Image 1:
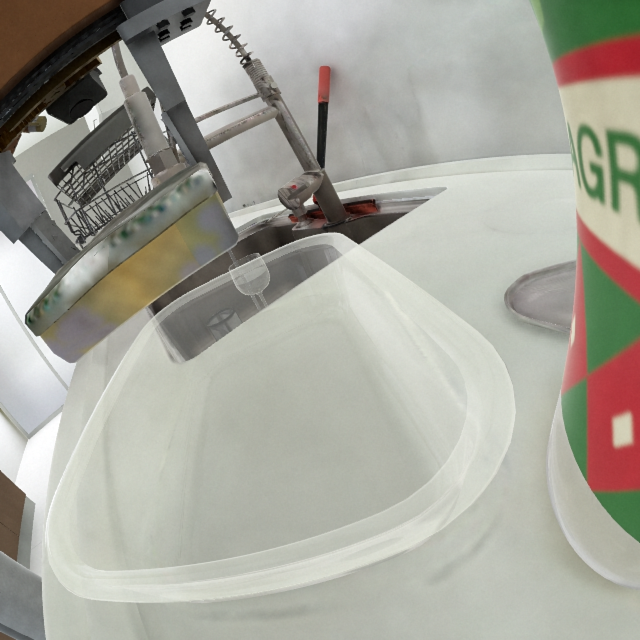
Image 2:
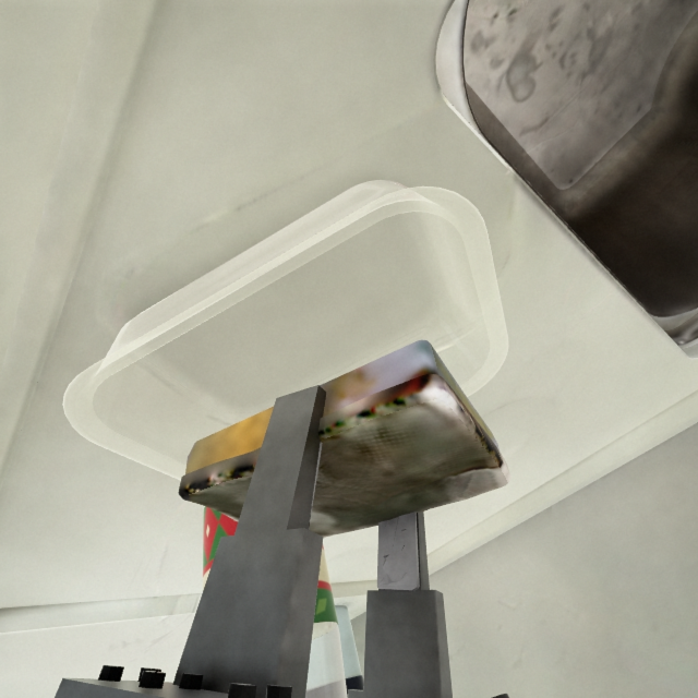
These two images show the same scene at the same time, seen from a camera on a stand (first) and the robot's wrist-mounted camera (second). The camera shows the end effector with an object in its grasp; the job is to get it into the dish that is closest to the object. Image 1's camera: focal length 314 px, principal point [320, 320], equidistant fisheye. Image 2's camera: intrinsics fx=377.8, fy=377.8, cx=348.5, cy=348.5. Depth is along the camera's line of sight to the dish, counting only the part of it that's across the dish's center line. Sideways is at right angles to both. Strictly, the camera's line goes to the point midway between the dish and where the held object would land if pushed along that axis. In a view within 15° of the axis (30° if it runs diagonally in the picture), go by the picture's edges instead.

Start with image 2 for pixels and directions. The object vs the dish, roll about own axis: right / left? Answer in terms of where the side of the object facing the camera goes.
left
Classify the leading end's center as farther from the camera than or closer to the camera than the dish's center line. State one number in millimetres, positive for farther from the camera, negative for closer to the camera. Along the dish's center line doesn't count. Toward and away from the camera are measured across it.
-14.5
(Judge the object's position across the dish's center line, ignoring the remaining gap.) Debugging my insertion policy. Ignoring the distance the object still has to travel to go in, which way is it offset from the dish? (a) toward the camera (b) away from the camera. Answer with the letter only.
a
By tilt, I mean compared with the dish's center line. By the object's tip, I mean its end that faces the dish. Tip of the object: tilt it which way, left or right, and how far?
11° to the left
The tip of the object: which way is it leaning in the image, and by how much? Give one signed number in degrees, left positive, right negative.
-11°
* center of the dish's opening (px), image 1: [223, 332]
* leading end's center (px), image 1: [158, 255]
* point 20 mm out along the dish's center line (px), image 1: [197, 287]
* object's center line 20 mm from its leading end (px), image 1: [129, 213]
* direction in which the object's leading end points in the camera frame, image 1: [0.39, 0.69, 0.61]
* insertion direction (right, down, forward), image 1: [0.36, 0.81, 0.46]
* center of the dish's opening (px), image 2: [315, 390]
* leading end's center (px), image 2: [346, 435]
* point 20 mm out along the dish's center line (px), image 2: [324, 426]
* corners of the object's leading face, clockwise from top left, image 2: [190, 438], [428, 332], [493, 433], [298, 497]
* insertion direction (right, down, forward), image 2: [-0.24, -0.69, 0.68]
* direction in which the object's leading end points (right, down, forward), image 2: [-0.05, -0.71, 0.70]
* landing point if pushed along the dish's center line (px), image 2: [326, 365]
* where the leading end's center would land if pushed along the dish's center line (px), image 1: [202, 330]
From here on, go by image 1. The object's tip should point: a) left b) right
a
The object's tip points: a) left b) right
b
